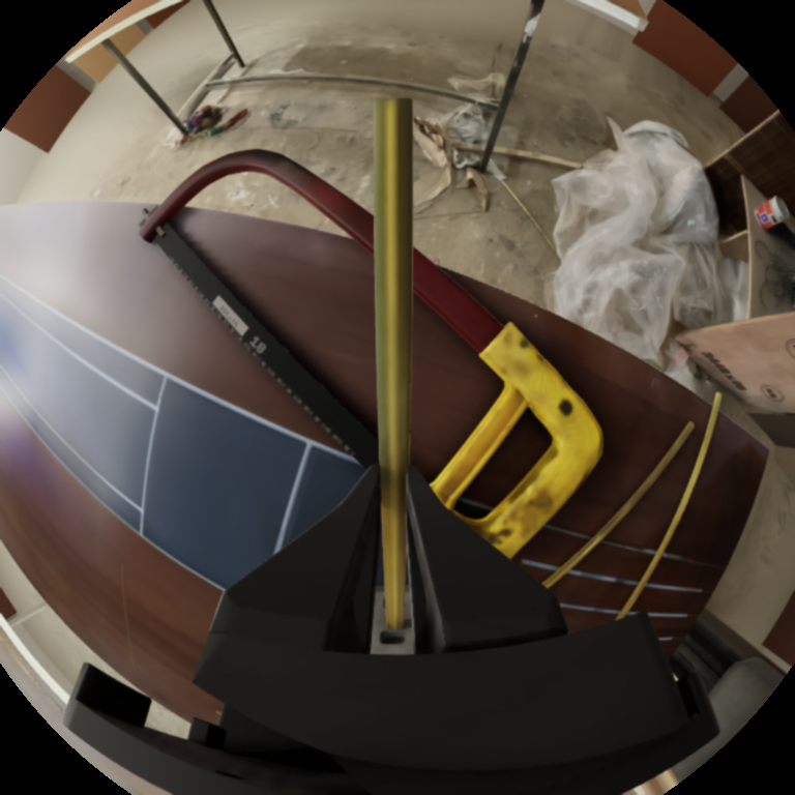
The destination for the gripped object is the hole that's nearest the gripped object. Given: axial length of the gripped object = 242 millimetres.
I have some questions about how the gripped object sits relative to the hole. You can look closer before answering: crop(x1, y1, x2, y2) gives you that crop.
crop(350, 560, 460, 670)
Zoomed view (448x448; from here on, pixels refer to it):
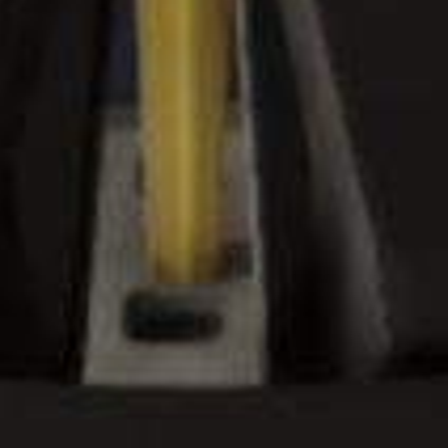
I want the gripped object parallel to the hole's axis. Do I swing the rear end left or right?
Left
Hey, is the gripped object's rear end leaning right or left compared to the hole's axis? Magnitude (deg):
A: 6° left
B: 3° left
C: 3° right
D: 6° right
D
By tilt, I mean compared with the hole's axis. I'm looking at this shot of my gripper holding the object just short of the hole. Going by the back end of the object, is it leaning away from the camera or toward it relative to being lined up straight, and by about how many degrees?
Toward the camera, 3°
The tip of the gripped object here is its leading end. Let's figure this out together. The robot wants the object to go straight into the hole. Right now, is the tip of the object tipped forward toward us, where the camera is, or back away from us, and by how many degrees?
Back away from us, 3 degrees.
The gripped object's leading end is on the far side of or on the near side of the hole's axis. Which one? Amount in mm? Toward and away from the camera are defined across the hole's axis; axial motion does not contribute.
Far side, 6 mm
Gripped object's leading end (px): (182, 269)
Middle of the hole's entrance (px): (172, 314)
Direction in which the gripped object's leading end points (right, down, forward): [0.00, 0.90, 0.44]
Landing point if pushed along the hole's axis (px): (184, 274)
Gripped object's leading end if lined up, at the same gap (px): (170, 309)
